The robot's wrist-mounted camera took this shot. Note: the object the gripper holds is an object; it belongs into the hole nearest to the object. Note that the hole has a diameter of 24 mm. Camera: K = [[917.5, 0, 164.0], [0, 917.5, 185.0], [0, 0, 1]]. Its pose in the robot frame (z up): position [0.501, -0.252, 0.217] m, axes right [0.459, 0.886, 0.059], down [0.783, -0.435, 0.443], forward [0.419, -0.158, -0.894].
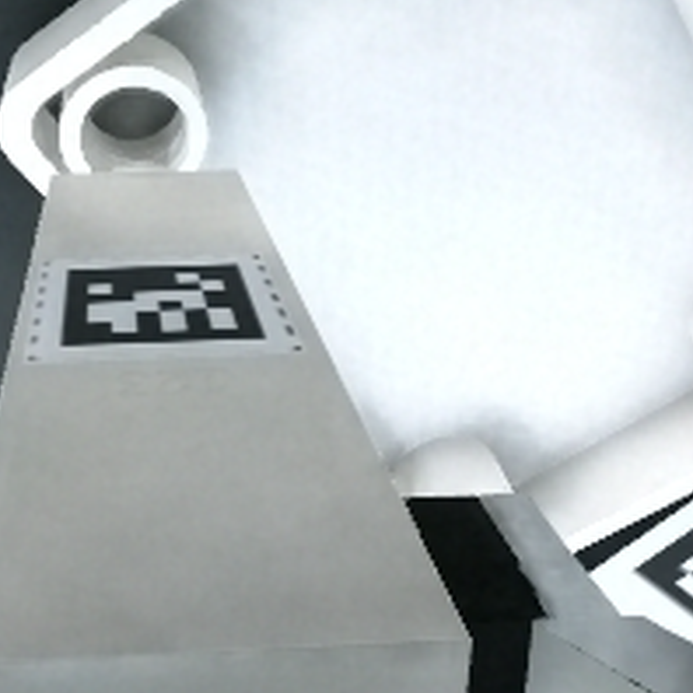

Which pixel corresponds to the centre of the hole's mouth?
(135, 138)

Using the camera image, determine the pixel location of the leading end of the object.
(141, 210)

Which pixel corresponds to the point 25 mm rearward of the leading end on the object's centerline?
(146, 257)

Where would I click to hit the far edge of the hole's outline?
(138, 188)

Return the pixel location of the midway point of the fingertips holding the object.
(177, 570)

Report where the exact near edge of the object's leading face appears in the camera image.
(137, 159)

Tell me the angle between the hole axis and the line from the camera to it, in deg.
23

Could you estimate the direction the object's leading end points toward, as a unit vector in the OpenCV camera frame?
[-0.06, -0.28, 0.96]

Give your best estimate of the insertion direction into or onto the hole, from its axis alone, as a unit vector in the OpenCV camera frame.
[-0.06, -0.44, 0.89]

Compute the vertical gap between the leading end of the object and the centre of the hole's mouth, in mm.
30.4

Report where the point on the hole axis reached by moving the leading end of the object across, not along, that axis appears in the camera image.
(139, 202)

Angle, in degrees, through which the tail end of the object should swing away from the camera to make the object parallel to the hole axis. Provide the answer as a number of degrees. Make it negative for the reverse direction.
10

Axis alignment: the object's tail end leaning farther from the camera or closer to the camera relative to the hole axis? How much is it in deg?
10 deg closer

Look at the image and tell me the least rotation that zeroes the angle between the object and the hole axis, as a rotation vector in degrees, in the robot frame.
[4, 9, 0]

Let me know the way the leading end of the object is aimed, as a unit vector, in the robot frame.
[0.15, -0.08, -0.99]

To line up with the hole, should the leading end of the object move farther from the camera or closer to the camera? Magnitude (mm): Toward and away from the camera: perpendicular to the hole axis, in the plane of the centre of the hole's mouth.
1.8 mm closer

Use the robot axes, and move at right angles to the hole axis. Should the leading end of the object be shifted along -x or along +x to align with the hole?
-x

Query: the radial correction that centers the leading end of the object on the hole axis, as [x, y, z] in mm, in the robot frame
[-1.7, 0.6, 0.0]

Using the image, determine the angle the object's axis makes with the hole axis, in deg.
10
